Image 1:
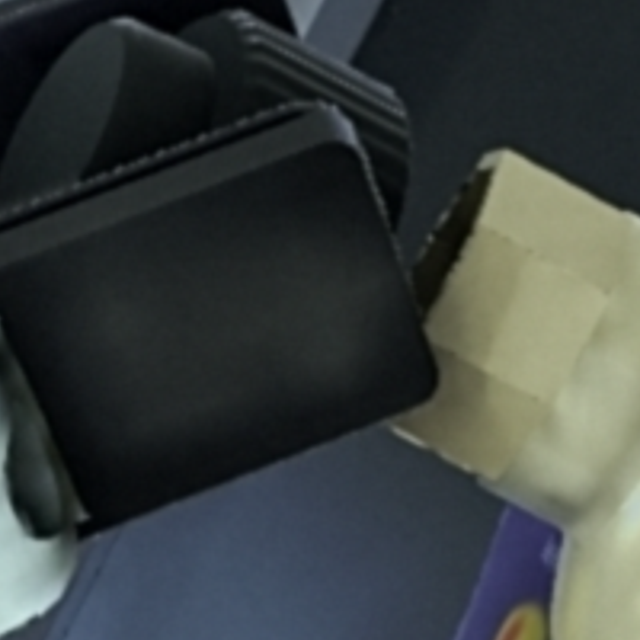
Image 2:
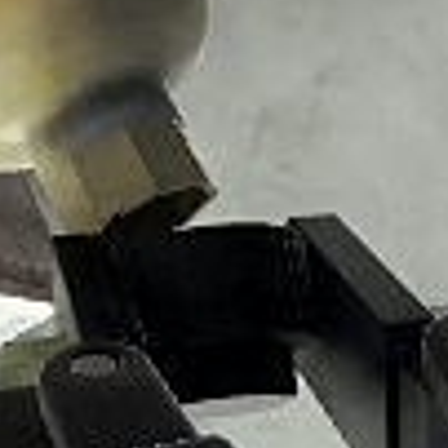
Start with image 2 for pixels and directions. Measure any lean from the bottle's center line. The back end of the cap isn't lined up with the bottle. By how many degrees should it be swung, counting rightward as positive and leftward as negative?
+18°
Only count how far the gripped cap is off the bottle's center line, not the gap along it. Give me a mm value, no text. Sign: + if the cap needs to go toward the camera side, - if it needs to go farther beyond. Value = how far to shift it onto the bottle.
-3.1
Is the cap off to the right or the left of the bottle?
It's off to the right.
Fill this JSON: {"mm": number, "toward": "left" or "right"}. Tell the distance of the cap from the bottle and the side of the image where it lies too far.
{"mm": 4.1, "toward": "right"}
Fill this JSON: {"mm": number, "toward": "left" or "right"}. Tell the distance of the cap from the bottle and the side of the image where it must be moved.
{"mm": 4.1, "toward": "left"}
